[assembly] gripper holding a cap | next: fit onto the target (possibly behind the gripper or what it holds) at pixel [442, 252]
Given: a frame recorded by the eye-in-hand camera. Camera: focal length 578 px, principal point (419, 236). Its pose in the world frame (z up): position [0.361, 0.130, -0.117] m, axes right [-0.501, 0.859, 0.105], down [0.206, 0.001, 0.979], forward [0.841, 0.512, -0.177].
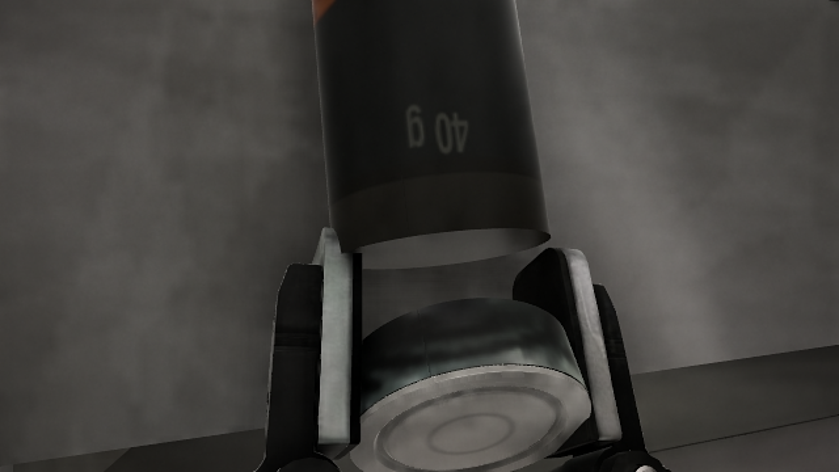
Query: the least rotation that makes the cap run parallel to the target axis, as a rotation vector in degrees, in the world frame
[-14, 30, 0]

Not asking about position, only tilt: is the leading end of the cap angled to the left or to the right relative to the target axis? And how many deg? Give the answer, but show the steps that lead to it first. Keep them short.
Leading end at (456, 367)
10 mm back along its center line: (467, 419)
If it were straight, that would be at (463, 425)
The difference has a component of 4.9 px to the right
At about 5.81 px/mm, that's 4.9 / 5.81 = 0.8 mm
Its back end leans asin(0.8 / 10) = 5° that way, so its leading end points to the left
Answer: Left, 5°

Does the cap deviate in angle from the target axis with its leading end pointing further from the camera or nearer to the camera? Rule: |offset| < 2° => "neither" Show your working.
If it were straight, the cap would be seen about 93° from end-on
It's seen about 60° from end-on
Its back end leans 93 - 60 = 33° nearer to the camera, so its leading end points further from the camera
Answer: Further

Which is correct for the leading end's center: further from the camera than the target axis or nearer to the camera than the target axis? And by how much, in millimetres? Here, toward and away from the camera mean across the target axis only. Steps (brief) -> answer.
Leading end at (456, 367), target at (442, 252)
Gap along the axis ≈ 21.1 mm
Pushed straight on, it lands at (443, 251)
Its miss has a component of 0.2 px nearer to the camera
Scale that way ≈ 0.78 px/mm
Offset = 0.2 / 0.78 = 0.3 mm
Answer: Nearer, 0.3 mm

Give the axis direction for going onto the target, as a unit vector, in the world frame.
[0.00, 0.00, -1.00]

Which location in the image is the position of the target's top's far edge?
(443, 265)

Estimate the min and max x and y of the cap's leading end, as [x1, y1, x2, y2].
[343, 298, 567, 420]

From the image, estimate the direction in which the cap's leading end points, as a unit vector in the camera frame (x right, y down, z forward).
[-0.14, -0.72, 0.68]

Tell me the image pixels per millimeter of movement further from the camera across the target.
0.8

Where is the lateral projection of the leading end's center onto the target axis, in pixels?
(455, 367)

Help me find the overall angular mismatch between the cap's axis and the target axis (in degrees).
33°
